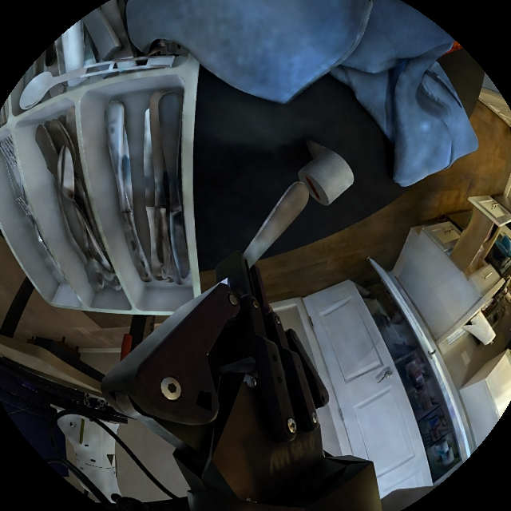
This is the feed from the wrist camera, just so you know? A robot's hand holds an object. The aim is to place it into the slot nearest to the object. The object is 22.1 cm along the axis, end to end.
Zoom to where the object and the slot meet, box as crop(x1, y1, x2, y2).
crop(210, 140, 350, 280)
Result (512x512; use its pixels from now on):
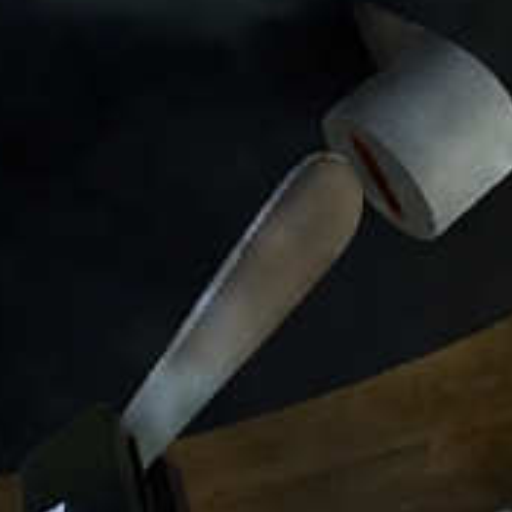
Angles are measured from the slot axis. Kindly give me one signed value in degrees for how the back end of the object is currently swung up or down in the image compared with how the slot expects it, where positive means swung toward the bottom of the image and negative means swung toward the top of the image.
+10°
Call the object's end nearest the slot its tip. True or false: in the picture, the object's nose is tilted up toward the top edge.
True
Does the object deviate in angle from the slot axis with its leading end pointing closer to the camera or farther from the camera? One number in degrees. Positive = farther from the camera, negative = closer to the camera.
14
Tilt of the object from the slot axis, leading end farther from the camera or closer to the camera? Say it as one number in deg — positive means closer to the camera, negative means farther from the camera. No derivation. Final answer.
-14
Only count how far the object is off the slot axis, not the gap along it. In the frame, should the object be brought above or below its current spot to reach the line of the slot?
Below
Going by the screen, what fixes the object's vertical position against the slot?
Bring it lower
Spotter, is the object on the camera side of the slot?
Yes
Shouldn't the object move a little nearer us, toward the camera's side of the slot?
No
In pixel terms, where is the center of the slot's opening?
[378, 177]
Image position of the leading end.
[352, 169]
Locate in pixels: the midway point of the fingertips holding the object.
[100, 463]
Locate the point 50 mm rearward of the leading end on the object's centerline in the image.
[201, 358]
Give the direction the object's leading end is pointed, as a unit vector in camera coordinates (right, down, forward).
[0.61, -0.78, 0.12]
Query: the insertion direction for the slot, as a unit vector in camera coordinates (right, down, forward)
[0.75, -0.65, -0.11]
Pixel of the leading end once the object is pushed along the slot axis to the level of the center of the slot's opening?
[382, 143]
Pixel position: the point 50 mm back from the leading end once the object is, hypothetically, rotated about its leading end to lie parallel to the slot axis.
[163, 330]
